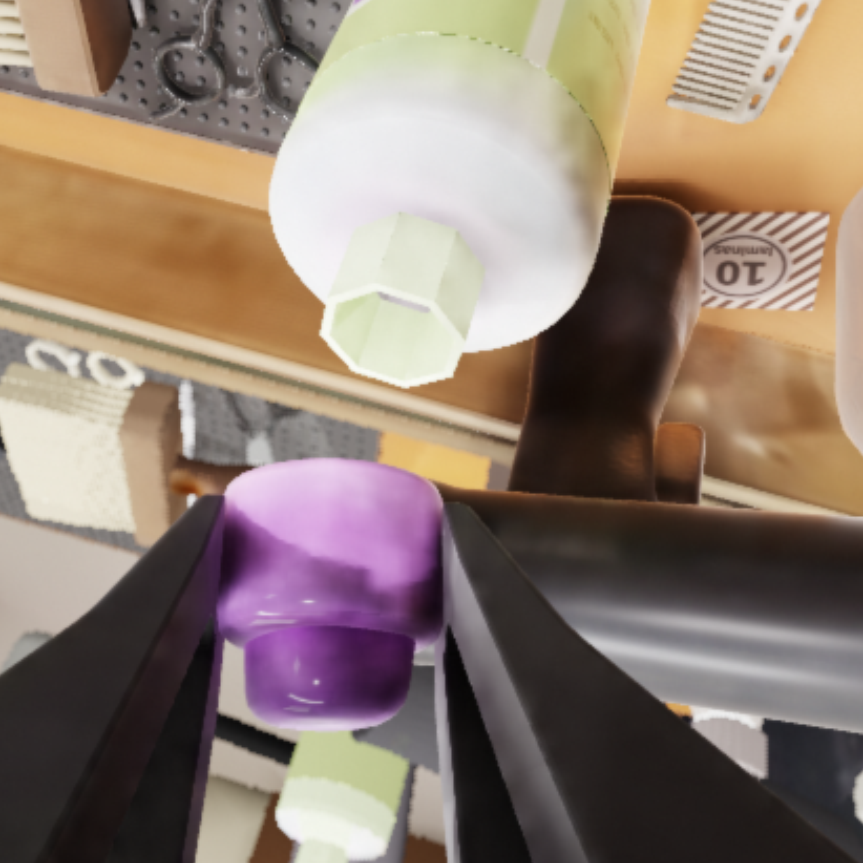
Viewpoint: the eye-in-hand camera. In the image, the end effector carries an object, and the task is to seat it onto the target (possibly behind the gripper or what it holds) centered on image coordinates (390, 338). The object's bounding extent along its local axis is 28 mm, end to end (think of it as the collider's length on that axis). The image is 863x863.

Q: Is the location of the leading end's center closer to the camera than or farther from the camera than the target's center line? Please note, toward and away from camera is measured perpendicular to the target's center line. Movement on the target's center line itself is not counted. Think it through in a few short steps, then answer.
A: Leading end at [332, 496], target at [390, 338]
Gap along the axis ≈ 30.8 mm
Pushed straight on, it lands at [394, 319]
Its miss has a component of 19.7 px closer to the camera
Scale that way ≈ 4.49 px/mm
Offset = 19.7 / 4.49 = 4.4 mm
=> Closer

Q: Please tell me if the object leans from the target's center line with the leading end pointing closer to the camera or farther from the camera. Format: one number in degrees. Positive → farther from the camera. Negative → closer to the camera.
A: -9

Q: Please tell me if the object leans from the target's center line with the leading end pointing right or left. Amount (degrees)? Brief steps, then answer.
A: Leading end at [332, 496]
20 mm back along its center line: [329, 656]
If it were straight, that would be at [282, 639]
The difference has a component of 50.3 px right
At about 8.61 px/mm, that's 50.3 / 8.61 = 5.8 mm
Its tail end leans asin(5.8 / 20) = 17° that way, so its leading end points left
=> Left, 17°

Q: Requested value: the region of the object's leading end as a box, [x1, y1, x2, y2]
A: [222, 454, 442, 530]

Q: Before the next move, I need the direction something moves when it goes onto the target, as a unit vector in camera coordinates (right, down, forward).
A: [0.28, -0.79, 0.54]

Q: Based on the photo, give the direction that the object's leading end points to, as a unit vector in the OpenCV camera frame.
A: [0.01, -0.92, 0.39]
